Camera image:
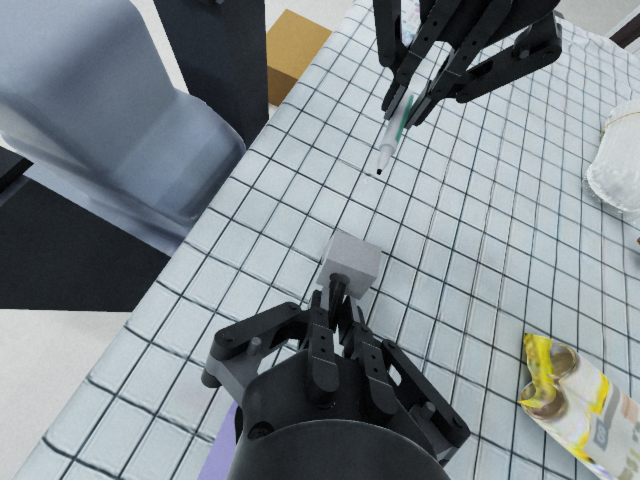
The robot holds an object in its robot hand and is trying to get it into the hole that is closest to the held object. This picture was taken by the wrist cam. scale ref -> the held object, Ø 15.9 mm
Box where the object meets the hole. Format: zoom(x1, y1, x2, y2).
zoom(280, 250, 380, 350)
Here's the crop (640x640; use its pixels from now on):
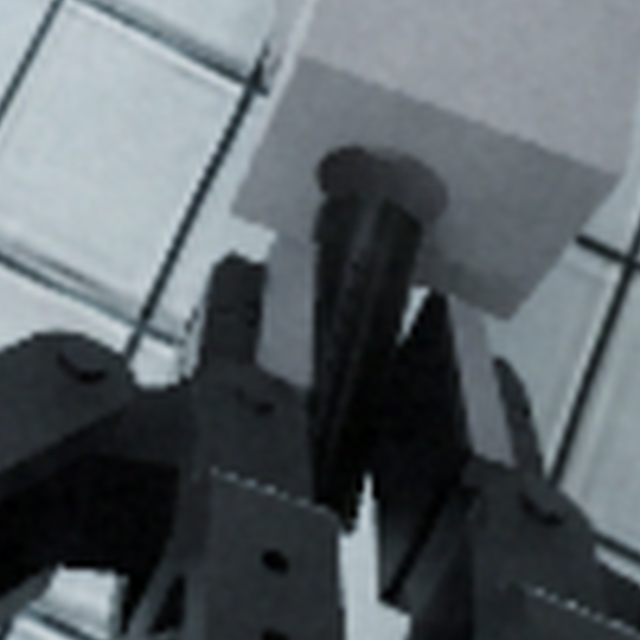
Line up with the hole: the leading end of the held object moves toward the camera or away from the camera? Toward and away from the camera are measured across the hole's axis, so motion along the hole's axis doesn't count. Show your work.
Leading end at x=370, y=223, hole at x=381, y=187
Gap along the axis ≈ 1.9 mm
Pushed straight in, it lands at x=373, y=212
Its miss has a component of 25.9 px away from the camera
Scale that way ≈ 4.09 px/mm
Offset = 25.9 / 4.09 = 6.3 mm
Answer: Toward
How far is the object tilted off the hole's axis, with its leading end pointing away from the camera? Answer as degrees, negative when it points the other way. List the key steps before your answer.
If it were straight, the object would be seen about 56° from end-on
It's seen about 62° from end-on
Its rear end leans 62 - 56 = 6° away from the camera, so its leading end points toward the camera
Answer: -6
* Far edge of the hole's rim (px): x=372, y=224
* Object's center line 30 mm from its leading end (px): x=317, y=425
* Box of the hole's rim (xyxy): [316, 144, 449, 228]
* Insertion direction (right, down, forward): [0.27, -0.69, 0.68]
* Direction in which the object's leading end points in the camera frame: [0.27, -0.76, 0.60]
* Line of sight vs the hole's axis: 55°
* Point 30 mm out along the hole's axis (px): x=330, y=379
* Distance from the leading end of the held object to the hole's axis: 6.3 mm
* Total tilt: 6°
